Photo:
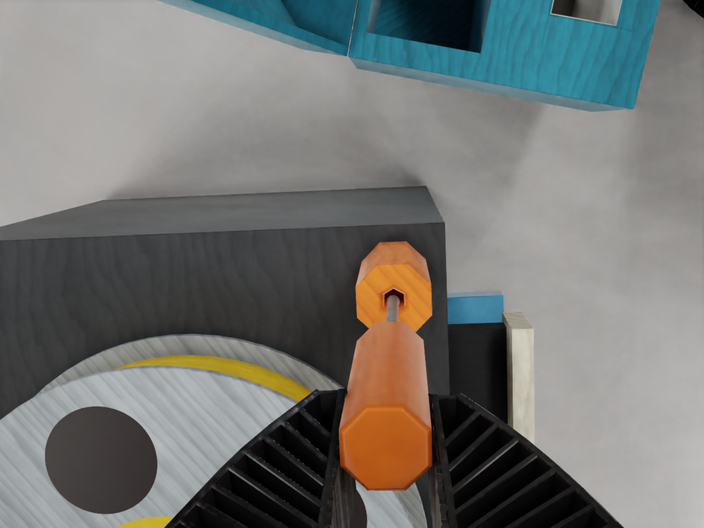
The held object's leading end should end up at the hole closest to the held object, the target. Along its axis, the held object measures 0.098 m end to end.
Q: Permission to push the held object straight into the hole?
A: Not yet. Shift the held object 3.5 mm down in the image. Then slide it straight in.

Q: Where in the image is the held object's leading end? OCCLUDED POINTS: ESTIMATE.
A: [393, 300]

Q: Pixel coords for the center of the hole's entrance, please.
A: [393, 301]

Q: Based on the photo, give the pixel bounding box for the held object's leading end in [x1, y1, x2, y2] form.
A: [386, 294, 399, 306]

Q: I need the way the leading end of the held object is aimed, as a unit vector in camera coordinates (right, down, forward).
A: [0.06, -0.19, 0.98]

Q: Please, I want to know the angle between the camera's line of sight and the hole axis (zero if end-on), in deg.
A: 12.8

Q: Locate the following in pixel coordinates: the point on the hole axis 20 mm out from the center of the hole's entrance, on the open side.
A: [393, 317]

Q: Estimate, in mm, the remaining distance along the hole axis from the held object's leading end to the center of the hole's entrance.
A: Hard to tell from nearly end-on: roughly 8 to 32 mm. A side view would help.

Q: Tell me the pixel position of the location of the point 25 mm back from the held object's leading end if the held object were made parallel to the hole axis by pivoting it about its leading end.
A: [392, 323]

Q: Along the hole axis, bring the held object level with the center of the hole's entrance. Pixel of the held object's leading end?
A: [393, 289]

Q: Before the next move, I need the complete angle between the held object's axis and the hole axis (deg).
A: 0.8
